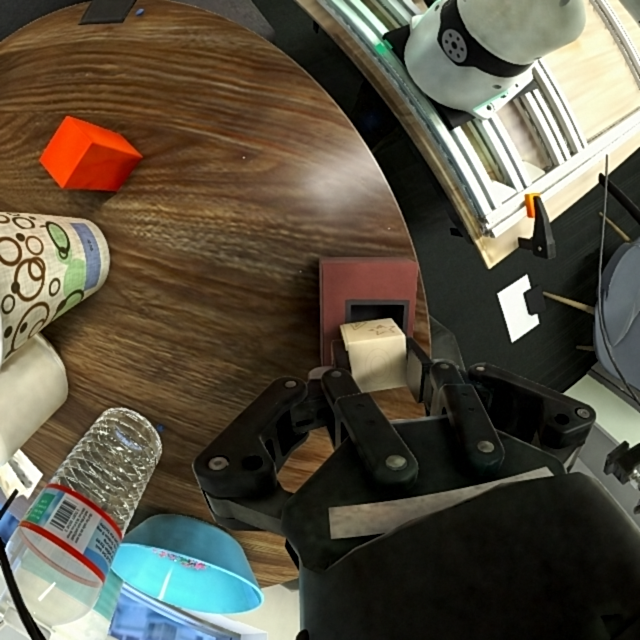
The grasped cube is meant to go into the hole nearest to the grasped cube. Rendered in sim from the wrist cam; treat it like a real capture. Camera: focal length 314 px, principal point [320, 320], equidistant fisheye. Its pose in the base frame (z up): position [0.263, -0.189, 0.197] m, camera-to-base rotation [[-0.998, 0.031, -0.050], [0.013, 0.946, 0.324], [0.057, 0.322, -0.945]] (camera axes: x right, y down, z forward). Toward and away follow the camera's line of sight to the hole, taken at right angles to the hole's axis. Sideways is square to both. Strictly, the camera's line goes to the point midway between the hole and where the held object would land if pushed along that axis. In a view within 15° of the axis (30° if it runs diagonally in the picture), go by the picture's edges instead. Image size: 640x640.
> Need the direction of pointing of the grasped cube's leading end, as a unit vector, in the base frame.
[-0.03, -0.01, -1.00]
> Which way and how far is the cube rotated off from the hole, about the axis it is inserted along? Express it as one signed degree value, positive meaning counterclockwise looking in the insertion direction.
+8°
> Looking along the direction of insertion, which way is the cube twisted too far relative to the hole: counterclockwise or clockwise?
counterclockwise
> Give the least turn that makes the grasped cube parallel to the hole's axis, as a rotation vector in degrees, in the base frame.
[0, -2, 0]
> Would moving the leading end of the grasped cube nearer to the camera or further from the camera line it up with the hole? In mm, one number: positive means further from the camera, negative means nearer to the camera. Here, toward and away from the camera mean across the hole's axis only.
-4
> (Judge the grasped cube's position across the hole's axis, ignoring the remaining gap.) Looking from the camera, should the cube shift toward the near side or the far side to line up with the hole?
Near side
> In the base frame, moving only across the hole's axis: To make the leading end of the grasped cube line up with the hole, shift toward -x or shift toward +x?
-x
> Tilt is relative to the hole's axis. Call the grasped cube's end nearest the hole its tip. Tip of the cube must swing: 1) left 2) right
1
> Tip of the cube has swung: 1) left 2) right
2
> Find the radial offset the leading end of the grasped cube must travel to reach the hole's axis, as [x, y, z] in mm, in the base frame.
[-5.0, -7.8, 0.0]
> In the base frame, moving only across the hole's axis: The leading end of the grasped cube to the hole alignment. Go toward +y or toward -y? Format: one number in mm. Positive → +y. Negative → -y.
-8
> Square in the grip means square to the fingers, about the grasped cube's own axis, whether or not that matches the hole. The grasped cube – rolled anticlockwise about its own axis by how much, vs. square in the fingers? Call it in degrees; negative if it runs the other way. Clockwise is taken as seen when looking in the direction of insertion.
7
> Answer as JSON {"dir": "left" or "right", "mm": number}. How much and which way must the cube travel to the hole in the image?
{"dir": "right", "mm": 8}
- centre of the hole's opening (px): [376, 330]
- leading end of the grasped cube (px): [368, 344]
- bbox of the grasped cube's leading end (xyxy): [339, 315, 395, 370]
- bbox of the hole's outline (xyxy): [349, 303, 404, 355]
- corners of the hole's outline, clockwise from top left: [350, 304], [404, 303], [400, 353], [349, 355]
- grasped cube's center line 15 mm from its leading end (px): [373, 355]
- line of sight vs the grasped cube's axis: 26 deg
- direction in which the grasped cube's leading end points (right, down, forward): [-0.03, -0.33, 0.94]
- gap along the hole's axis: 2 mm
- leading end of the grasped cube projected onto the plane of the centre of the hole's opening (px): [368, 342]
